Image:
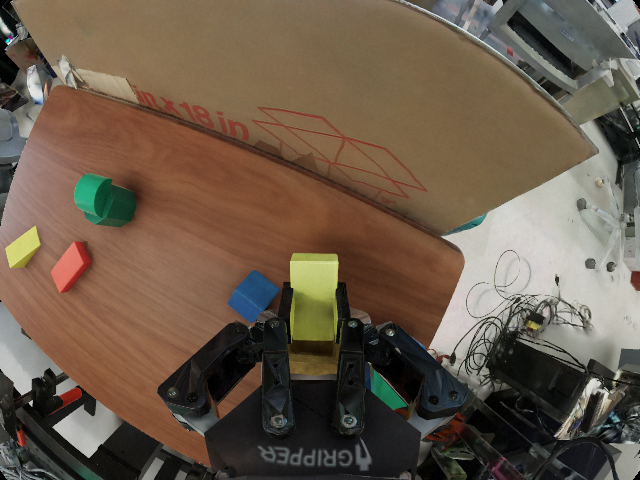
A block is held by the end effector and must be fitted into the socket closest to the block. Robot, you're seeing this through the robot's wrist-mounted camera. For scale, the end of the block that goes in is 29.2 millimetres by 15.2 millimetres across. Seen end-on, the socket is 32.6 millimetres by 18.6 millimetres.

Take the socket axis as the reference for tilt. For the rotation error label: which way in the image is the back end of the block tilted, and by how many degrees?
Left, 5.8°
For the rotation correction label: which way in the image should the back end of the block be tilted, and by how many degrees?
Right, 5.8°
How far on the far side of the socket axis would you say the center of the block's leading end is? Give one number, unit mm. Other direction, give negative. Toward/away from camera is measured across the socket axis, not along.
8
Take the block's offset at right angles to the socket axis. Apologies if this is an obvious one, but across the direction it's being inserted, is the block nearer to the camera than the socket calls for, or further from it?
further
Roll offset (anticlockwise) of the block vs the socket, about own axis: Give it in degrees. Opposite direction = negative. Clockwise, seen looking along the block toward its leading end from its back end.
-1.0
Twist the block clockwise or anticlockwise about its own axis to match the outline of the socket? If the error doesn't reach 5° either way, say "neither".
neither
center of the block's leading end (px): [313, 334]
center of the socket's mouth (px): [312, 346]
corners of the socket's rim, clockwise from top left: [290, 336], [334, 340], [336, 357], [288, 353]
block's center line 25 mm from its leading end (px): [314, 305]
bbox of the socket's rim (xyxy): [288, 336, 336, 357]
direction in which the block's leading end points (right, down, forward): [-0.02, 0.96, 0.29]
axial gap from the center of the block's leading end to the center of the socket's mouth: 5 mm
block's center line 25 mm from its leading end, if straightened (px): [317, 306]
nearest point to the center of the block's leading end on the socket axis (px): [313, 341]
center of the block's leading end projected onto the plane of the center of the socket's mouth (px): [313, 339]
